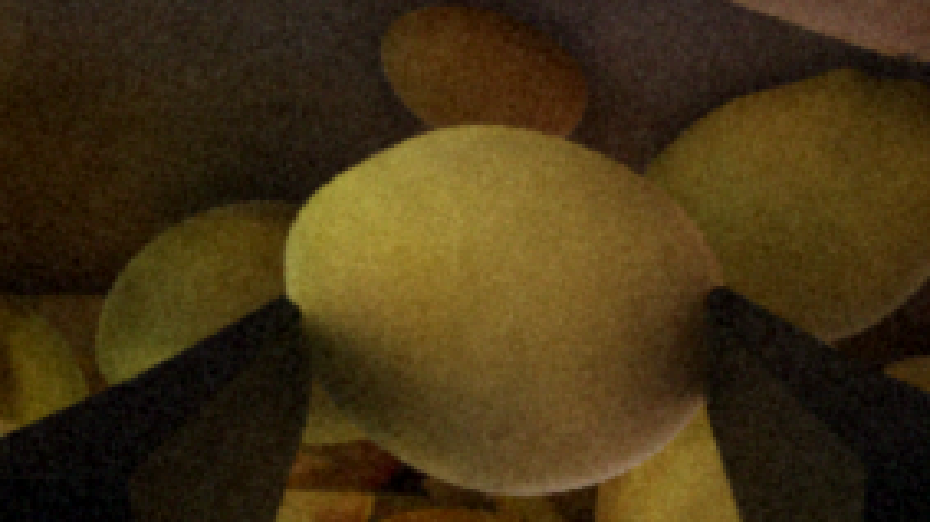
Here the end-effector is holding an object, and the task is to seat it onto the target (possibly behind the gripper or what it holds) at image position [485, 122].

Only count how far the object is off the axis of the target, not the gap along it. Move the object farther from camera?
Yes
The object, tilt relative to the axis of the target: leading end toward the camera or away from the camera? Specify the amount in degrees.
11° away
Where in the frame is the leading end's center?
(507, 296)
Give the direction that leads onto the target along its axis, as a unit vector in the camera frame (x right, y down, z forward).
[-0.02, -0.71, 0.71]
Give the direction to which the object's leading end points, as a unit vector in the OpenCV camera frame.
[-0.01, -0.57, 0.82]
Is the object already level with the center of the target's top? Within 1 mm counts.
No
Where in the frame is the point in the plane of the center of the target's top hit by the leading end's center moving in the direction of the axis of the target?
(499, 99)
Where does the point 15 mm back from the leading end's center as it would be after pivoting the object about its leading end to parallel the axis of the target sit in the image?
(510, 377)
